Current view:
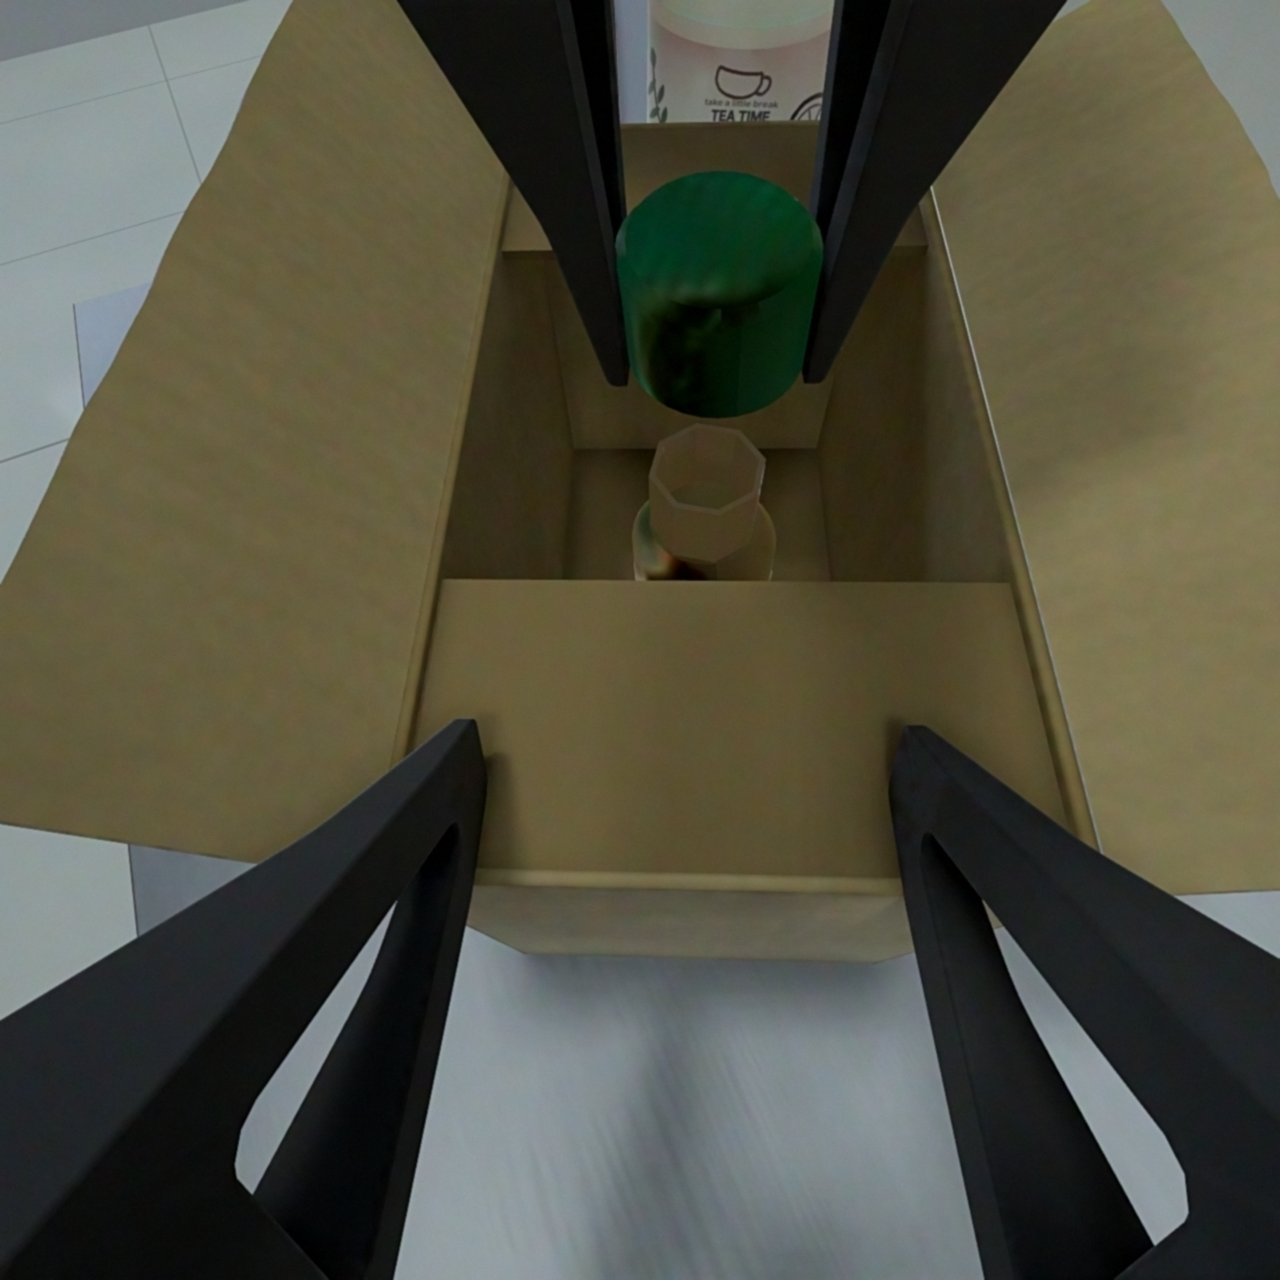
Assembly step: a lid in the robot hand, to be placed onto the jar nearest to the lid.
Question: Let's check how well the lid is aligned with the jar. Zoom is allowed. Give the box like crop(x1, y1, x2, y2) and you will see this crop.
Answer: crop(450, 100, 930, 580)
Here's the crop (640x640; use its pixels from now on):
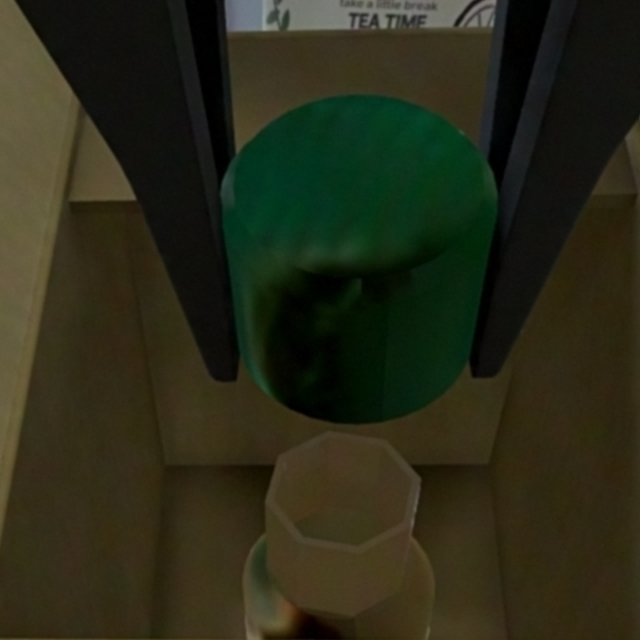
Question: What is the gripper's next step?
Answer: Swing the lid's back end 8° away from the camera, pivoting on its lower end. Shift the lid 4 mm away from the camera. Then guide it straight on.
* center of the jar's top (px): (343, 489)
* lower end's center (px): (354, 328)
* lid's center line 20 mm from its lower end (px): (360, 204)
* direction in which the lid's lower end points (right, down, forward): [0.06, 0.34, 0.94]
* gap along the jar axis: 37 mm
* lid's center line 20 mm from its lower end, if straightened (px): (364, 188)
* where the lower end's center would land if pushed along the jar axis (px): (341, 506)
